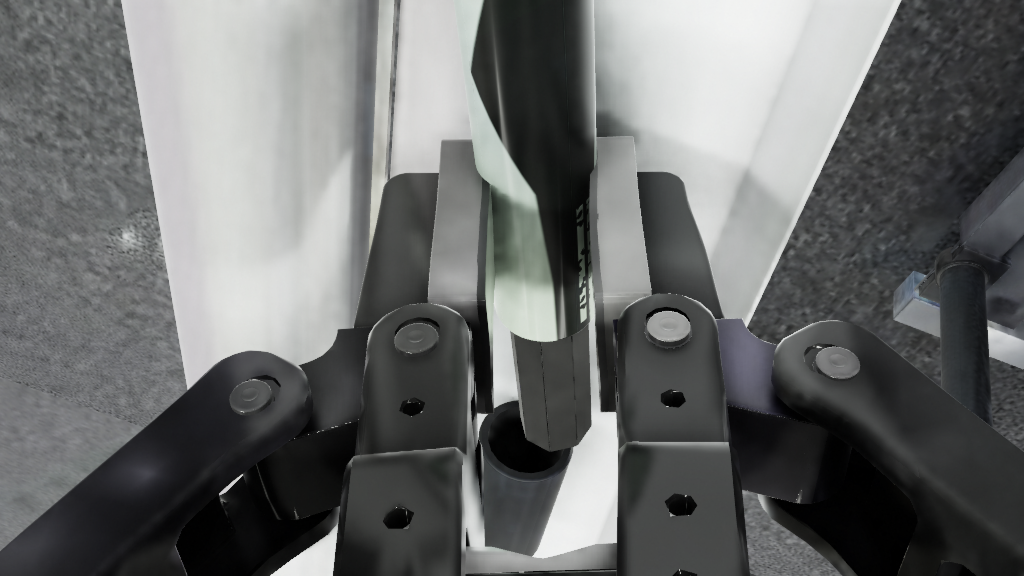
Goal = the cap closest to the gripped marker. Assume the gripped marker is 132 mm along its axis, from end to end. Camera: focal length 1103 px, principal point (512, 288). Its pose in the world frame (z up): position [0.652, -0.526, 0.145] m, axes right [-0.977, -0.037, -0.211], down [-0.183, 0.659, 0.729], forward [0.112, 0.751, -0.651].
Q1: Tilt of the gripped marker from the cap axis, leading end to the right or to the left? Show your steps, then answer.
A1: Leading end at (555, 420)
50 mm back along its center line: (542, 248)
If it were straight, that would be at (607, 248)
The difference has a component of 62.0 px to the left
At about 6.35 px/mm, that's 62.0 / 6.35 = 9.8 mm
Its rear end leans asin(9.8 / 50) = 11° that way, so its leading end points to the right
Answer: Right
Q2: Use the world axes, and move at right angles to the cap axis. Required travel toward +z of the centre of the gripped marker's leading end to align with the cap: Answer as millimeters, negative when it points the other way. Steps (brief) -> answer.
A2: Move to the right ≈ -4.5 mm, along [-0.99, 0.10, 0.03]
Move away from the viewer ≈ -1.5 mm, along [-0.03, 0.00, -1.00]
z: -4.5 × 0.03 + -1.5 × -1.0 = 1.4 mm
Answer: 1.4
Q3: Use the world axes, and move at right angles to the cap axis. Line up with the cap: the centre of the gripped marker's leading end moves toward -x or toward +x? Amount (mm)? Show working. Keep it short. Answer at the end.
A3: Move to the right ≈ -4.5 mm, along [-0.99, 0.10, 0.03]
Move away from the viewer ≈ -1.5 mm, along [-0.03, 0.00, -1.00]
x: -4.5 × -0.99 + -1.5 × -0.03 = 4.5 mm
Answer: 4.5 mm +x
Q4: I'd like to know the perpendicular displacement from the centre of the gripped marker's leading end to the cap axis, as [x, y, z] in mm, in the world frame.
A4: [4.5, -0.4, 1.4]
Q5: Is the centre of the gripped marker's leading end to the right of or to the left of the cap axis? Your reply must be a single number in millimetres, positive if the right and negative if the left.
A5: 4.5
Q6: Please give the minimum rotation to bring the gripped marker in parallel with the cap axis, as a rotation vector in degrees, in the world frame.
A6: [3, 0, -11]
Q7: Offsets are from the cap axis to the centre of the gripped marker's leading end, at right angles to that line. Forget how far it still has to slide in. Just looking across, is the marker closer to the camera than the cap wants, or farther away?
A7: farther away
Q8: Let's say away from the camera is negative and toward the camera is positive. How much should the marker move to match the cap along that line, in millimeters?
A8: +1.5 mm
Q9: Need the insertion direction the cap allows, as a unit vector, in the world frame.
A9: [0.10, 1.00, 0.00]
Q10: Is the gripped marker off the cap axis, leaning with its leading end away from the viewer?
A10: Yes
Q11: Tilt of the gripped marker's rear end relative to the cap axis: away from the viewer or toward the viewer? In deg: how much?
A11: 3° toward
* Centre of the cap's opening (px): (526, 439)
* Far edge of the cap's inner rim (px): (535, 408)
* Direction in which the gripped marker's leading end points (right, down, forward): [0.07, 0.64, 0.77]
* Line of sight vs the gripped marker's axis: 33°
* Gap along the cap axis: 6.5 mm
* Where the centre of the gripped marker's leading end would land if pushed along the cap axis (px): (550, 439)
